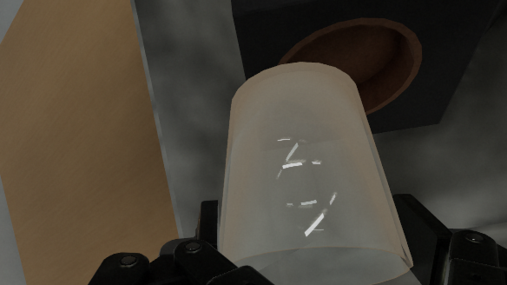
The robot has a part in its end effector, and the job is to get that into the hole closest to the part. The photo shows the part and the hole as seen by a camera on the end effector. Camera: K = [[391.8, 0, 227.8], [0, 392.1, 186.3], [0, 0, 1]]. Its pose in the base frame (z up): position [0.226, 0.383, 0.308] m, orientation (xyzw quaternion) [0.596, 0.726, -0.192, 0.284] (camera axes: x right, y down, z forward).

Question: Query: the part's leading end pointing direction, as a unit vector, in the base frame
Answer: [-0.79, -0.47, -0.38]
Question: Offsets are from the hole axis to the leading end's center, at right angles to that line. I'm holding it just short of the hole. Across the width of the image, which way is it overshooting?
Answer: To the left.
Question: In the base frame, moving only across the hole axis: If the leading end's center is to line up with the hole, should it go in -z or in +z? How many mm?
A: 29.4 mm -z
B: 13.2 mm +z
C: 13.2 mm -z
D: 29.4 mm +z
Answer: C
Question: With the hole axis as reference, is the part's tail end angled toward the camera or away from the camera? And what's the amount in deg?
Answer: 0°
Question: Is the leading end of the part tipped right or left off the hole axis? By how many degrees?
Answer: 4° right
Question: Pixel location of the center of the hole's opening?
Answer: (343, 80)
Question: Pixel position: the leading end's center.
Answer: (293, 107)
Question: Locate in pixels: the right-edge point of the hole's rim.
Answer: (414, 60)
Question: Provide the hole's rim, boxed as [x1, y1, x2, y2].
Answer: [276, 24, 414, 121]
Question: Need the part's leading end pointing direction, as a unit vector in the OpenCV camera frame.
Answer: [-0.01, -0.90, 0.44]
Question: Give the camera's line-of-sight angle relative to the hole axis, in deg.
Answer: 51
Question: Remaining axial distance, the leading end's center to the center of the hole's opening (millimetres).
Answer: 10.7 mm
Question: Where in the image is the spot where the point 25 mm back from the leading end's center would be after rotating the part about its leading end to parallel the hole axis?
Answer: (301, 151)
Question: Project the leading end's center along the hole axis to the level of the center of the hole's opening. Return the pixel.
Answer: (290, 90)
